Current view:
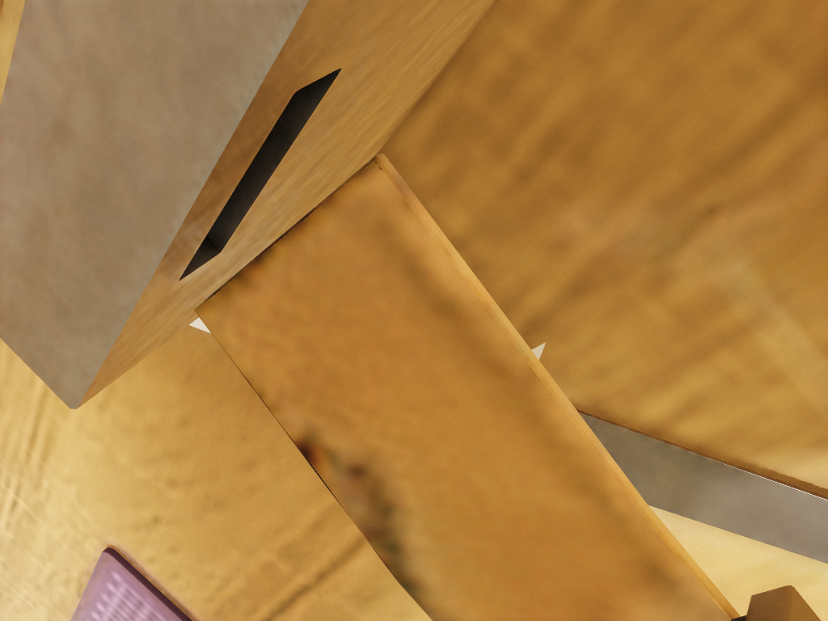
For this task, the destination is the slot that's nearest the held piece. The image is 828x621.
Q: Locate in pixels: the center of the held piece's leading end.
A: (283, 232)
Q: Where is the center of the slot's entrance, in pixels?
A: (251, 185)
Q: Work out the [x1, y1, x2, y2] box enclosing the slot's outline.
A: [177, 66, 343, 282]
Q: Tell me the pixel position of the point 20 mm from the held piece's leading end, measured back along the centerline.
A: (412, 395)
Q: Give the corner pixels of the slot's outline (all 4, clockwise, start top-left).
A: (295, 91), (343, 66), (220, 252), (177, 282)
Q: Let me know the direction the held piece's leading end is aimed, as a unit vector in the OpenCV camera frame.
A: [-0.62, -0.78, -0.03]
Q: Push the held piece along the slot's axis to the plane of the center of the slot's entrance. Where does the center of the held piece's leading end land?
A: (250, 199)
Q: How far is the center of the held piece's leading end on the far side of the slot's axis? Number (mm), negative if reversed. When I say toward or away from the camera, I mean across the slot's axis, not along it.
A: 3.8
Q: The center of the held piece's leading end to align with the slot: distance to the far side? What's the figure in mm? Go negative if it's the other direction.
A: -3.8
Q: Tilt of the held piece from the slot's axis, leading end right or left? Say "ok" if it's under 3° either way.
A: Right
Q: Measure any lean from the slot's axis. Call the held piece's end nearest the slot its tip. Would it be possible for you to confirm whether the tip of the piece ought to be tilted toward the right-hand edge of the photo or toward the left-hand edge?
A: It ought to be tilted toward the left-hand edge.
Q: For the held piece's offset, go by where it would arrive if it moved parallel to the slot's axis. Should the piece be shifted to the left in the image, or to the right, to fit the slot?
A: It should be shifted to the right.
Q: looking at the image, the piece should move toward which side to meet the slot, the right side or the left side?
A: the right side
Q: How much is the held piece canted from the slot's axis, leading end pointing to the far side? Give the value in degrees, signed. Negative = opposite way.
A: -0.4
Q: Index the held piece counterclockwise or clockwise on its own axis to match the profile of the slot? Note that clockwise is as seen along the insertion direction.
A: Counterclockwise
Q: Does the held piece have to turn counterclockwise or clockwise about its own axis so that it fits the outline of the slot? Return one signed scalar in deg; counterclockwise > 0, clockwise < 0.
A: 25.3
